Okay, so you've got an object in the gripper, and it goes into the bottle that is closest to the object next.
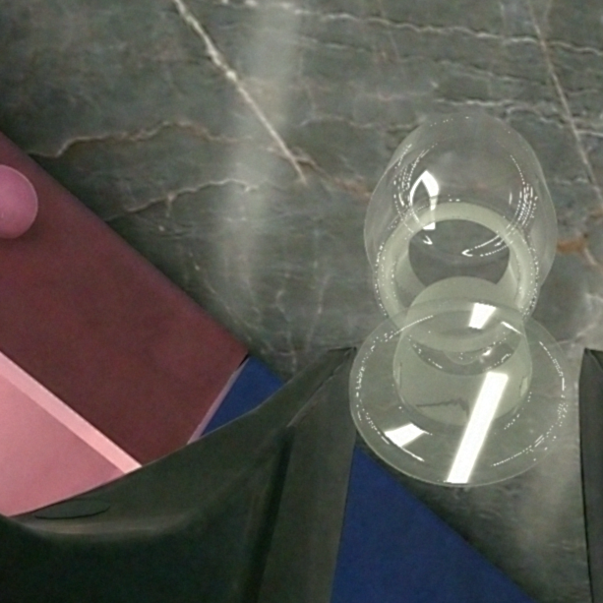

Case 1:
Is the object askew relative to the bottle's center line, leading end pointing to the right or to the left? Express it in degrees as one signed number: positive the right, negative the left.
-1

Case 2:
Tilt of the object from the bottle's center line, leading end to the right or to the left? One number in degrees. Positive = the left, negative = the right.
1

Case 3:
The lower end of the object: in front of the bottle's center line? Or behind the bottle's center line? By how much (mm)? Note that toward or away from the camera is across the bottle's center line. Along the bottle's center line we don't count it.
Behind, 5.9 mm

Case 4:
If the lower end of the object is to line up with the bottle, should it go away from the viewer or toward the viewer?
Toward

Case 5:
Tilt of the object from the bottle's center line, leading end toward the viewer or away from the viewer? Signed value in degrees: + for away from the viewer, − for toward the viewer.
-10

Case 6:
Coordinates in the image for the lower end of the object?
(464,327)

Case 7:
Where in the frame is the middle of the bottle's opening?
(456,279)

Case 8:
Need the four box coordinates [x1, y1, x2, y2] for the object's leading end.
[405, 276, 523, 376]

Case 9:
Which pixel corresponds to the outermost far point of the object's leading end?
(460,376)

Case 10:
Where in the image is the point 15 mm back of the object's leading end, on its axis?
(462,373)

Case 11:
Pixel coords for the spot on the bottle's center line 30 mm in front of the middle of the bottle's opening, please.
(451,336)

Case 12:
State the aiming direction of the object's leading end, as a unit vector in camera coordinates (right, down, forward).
[0.01, -0.49, 0.87]

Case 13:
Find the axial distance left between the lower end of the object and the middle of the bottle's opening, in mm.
11.2 mm

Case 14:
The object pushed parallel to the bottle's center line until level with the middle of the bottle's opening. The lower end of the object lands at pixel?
(465,307)

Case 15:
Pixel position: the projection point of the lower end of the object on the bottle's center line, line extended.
(454,298)
